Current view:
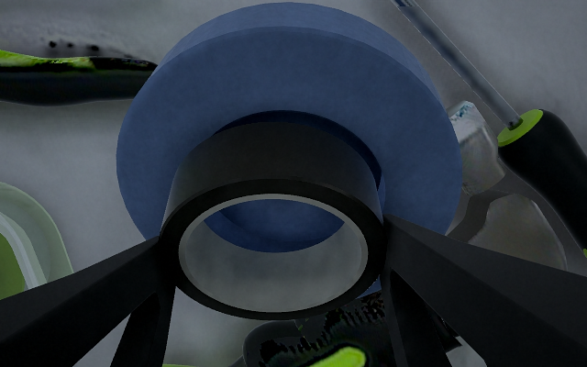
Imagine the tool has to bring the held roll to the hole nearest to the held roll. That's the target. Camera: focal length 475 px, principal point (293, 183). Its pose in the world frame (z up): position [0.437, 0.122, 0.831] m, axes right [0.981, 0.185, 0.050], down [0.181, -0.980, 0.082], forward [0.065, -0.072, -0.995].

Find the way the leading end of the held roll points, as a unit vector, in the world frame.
[-0.09, 0.61, -0.78]
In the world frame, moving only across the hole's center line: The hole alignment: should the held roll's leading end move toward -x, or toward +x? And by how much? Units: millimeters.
+x, 3.0 mm
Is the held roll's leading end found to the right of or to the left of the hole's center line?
Left
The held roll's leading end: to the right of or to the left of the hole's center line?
Left
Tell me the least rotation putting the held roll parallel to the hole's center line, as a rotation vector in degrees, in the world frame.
[-6, -4, -3]
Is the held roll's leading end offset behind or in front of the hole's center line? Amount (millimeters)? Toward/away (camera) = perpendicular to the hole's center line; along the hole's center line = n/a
In front, 2.5 mm
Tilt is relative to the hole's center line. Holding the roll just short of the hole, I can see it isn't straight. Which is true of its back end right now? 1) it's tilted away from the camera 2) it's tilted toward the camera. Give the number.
1
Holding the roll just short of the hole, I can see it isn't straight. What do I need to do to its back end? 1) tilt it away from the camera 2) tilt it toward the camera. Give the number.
2
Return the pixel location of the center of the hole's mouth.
(286, 197)
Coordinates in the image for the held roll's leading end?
(274, 203)
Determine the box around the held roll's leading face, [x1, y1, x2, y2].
[171, 120, 376, 265]
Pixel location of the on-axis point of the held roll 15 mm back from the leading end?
(274, 250)
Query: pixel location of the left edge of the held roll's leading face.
(171, 197)
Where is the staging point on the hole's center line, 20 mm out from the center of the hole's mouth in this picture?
(280, 250)
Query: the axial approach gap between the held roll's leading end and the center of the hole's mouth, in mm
6.1 mm
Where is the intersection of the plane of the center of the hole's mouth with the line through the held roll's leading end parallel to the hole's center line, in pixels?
(276, 189)
